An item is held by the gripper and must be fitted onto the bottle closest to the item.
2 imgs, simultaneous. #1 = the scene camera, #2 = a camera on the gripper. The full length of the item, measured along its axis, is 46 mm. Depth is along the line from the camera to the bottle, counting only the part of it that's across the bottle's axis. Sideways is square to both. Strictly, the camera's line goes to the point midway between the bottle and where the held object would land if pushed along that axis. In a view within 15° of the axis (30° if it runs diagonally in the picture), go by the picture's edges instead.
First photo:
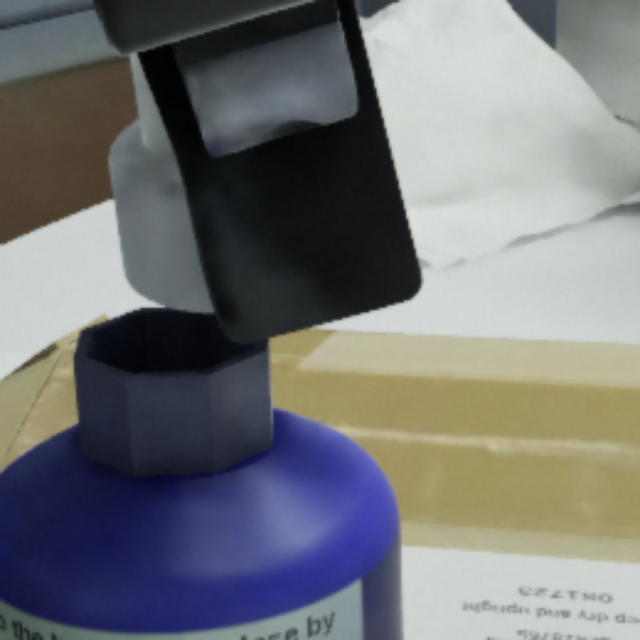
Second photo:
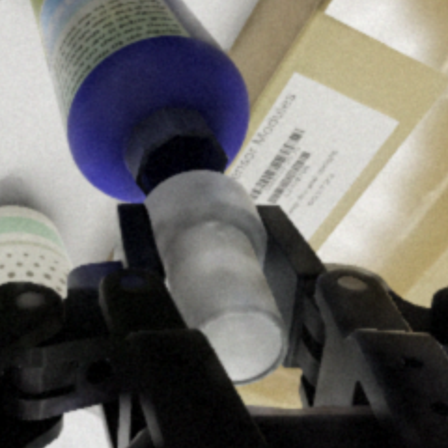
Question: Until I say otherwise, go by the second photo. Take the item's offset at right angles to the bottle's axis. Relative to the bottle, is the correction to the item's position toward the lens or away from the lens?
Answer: Toward the lens
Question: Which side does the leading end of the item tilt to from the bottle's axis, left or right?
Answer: Right
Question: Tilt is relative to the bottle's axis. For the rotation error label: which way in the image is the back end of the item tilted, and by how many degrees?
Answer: Left, 4°
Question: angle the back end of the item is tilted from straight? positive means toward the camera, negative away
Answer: +9°
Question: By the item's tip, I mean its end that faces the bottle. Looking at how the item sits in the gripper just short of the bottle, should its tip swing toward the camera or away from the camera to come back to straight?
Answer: Its tip should swing 9° toward the camera.
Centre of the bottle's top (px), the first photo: [172, 339]
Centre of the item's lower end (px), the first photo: [249, 253]
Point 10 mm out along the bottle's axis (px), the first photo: [166, 257]
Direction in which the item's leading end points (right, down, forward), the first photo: [0.11, 0.89, 0.44]
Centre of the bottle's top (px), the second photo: [182, 170]
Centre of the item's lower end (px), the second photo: [195, 222]
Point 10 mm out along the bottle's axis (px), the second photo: [194, 193]
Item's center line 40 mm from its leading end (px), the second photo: [232, 329]
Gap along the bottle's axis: 8.7 mm
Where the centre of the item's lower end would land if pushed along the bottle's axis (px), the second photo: [185, 202]
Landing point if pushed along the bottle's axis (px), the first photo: [253, 324]
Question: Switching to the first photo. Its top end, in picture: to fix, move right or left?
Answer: right
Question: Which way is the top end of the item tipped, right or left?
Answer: It's tipped left.
